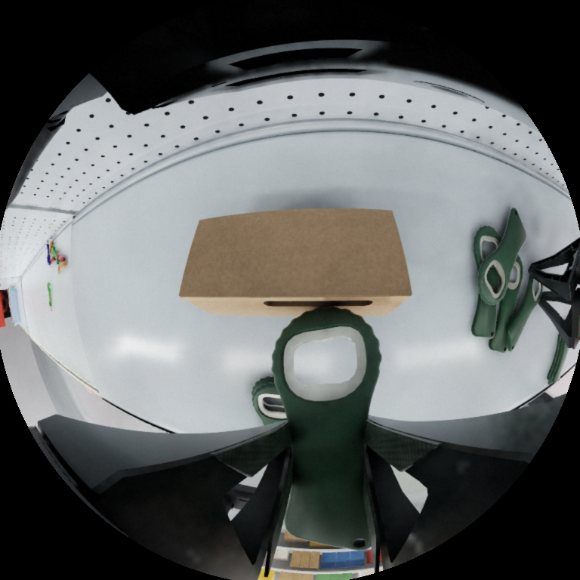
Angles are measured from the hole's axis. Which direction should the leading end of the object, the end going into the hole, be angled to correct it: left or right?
right
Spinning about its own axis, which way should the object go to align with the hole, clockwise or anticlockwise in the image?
It should go clockwise.
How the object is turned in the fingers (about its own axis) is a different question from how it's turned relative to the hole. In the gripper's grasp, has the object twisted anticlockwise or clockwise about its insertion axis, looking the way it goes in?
Anticlockwise
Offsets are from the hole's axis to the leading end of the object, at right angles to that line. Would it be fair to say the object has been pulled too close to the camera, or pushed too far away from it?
pushed
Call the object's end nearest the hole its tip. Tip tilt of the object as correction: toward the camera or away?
As correction, the tip should be tilted 12.1° toward the camera.
